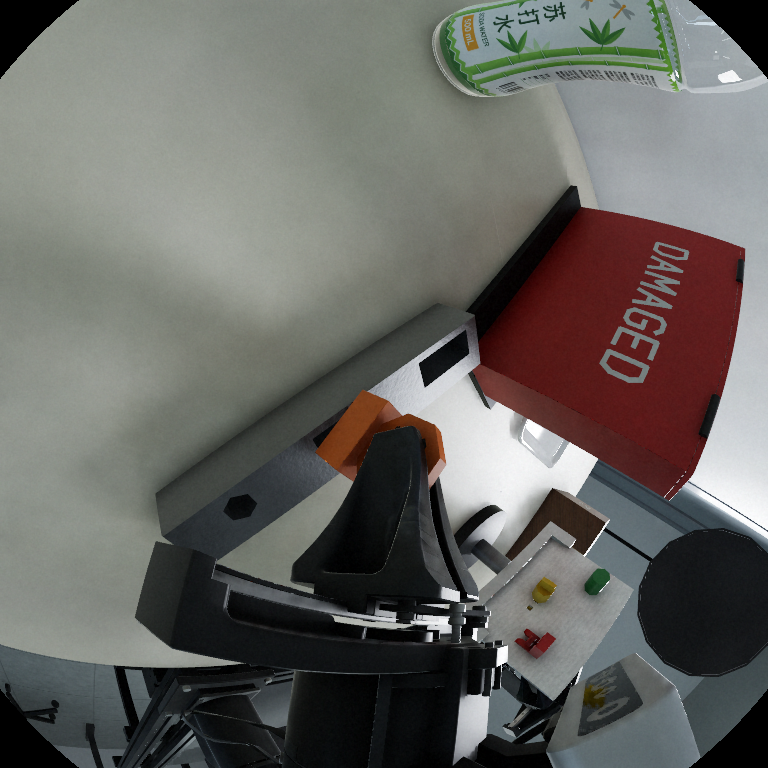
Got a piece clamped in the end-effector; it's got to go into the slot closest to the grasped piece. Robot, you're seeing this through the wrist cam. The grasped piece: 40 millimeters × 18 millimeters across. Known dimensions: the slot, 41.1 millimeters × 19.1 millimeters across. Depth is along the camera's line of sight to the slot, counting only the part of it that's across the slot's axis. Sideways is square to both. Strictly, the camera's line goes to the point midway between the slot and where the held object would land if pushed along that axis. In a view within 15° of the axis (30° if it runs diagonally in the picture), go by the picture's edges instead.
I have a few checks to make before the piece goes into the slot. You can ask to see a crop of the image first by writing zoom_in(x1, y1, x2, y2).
zoom_in(230, 320, 460, 550)
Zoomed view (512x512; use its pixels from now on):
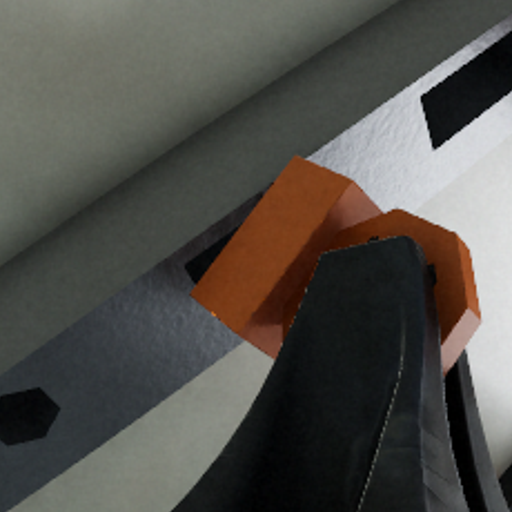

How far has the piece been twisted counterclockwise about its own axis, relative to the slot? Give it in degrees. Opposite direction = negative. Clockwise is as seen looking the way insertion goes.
16.5

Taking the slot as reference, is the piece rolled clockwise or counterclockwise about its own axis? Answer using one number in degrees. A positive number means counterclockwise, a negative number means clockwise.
16.5

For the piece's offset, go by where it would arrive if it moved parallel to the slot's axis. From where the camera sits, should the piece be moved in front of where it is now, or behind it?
behind

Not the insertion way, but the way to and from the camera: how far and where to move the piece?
5 mm farther from the camera

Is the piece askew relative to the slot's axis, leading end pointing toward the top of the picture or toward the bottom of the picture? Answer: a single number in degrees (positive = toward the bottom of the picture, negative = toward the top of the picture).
7.5

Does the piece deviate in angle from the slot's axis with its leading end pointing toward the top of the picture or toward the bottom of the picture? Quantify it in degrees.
down, 7.5°

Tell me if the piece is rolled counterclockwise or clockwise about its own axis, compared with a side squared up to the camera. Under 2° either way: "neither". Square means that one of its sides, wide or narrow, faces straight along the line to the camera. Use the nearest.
clockwise

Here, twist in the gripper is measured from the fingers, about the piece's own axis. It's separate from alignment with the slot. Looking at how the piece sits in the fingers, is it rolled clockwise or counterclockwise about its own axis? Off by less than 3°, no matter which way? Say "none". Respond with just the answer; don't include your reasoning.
none
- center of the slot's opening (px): [268, 241]
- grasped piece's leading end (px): [265, 243]
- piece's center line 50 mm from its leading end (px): [414, 332]
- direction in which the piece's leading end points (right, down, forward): [-0.62, -0.23, 0.75]
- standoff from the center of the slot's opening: 5 mm
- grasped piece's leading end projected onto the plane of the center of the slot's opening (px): [255, 234]
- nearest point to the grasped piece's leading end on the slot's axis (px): [278, 251]
